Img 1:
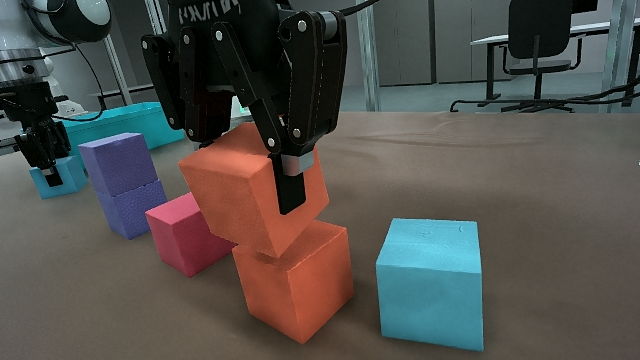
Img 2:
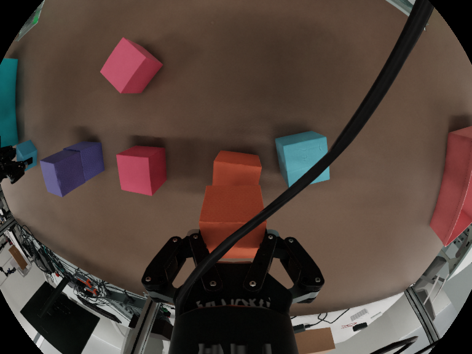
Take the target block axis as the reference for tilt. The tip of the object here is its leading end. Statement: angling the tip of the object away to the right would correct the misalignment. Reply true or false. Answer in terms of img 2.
true
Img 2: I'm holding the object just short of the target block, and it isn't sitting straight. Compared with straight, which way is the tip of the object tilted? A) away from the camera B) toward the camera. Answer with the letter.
B
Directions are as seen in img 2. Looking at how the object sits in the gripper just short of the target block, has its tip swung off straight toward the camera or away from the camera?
Its tip has swung 10° toward the camera.
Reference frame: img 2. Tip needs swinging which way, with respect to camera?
Away from the camera.
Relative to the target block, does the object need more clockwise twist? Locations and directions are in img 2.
Yes.
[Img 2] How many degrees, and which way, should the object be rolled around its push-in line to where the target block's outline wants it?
6° clockwise.
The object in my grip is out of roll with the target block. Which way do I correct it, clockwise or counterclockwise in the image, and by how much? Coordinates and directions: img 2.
Clockwise, by 6°.
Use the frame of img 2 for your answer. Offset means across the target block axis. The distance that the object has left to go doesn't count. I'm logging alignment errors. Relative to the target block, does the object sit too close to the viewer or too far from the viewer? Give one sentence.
It sits too far from the viewer.
